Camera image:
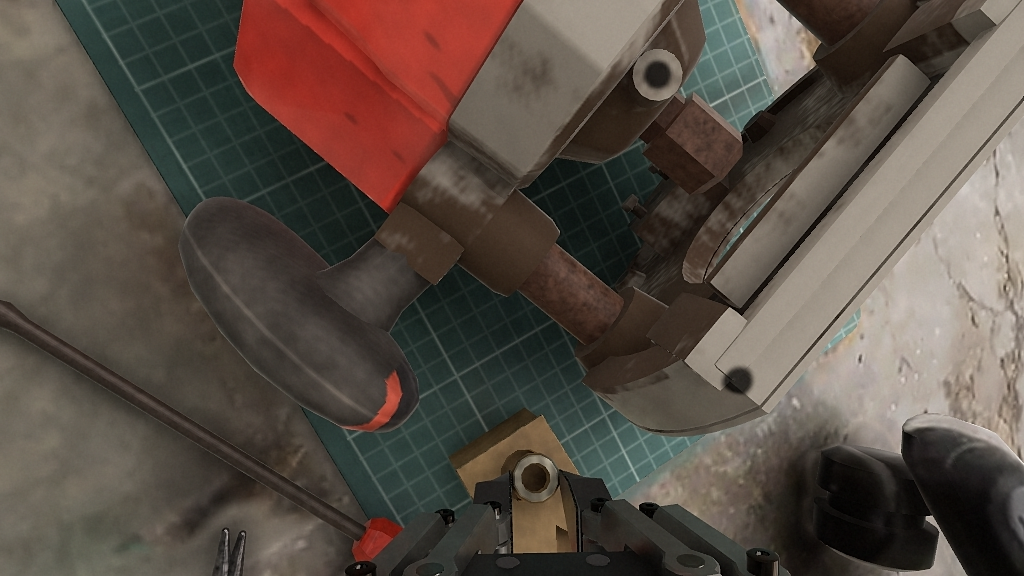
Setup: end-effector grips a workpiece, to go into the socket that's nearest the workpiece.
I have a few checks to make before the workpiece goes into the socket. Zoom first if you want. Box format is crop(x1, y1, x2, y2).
crop(480, 410, 590, 520)
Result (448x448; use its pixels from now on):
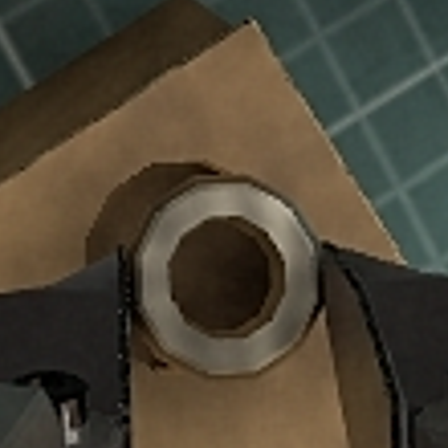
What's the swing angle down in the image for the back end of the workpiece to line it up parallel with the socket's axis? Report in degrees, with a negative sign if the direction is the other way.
2
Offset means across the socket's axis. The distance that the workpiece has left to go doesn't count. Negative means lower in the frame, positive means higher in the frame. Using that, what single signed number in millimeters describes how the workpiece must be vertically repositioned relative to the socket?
+0.9 mm
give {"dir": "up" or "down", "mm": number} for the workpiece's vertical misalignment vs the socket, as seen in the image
{"dir": "down", "mm": 0.9}
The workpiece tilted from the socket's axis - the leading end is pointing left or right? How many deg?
5 deg right
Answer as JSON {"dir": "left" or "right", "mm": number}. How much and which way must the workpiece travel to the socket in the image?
{"dir": "left", "mm": 3.0}
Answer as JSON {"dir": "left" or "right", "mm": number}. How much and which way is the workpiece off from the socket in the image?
{"dir": "right", "mm": 3.0}
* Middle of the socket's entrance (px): (185, 266)
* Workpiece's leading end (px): (220, 277)
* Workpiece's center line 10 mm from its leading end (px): (225, 277)
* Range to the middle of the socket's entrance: 24.4 cm
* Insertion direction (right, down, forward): [-0.09, 0.28, 0.96]
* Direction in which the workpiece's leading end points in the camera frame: [-0.01, 0.31, 0.95]
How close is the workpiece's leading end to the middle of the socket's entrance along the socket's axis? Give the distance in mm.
Unclear when looking along the axis: roughly 0 to 18 mm. A side view would help.
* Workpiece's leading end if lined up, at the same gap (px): (189, 266)
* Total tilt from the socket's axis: 5 deg
